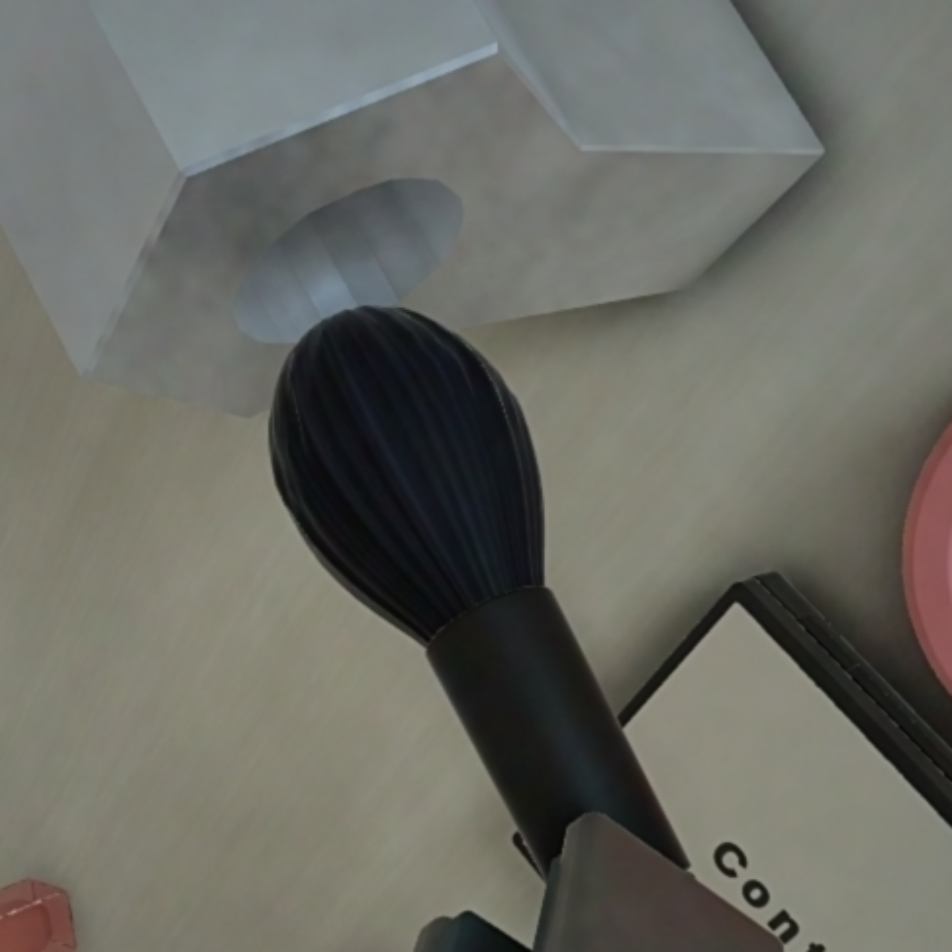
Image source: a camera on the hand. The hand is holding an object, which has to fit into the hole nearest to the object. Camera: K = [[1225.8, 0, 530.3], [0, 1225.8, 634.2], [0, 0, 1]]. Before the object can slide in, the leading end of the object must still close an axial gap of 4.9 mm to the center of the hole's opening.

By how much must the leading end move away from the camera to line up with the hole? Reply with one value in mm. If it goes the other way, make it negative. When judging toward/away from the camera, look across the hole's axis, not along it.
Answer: -2.2
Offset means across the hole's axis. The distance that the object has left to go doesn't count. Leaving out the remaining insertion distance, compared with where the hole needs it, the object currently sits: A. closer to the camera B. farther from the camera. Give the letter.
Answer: B
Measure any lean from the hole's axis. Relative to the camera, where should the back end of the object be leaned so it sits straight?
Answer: Away from the camera
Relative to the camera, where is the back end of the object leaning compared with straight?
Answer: Toward the camera
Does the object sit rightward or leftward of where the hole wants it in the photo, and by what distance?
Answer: Leftward, 5.0 mm
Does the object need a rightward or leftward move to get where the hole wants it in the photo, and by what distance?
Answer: Rightward, 5.0 mm
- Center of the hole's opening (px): (352, 266)
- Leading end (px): (337, 332)
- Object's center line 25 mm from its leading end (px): (434, 518)
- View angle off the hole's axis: 64 degrees
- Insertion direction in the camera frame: [-0.48, -0.86, 0.14]
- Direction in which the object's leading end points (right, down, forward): [-0.45, -0.85, 0.28]
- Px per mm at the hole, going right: 9.1
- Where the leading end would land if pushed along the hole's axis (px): (317, 296)
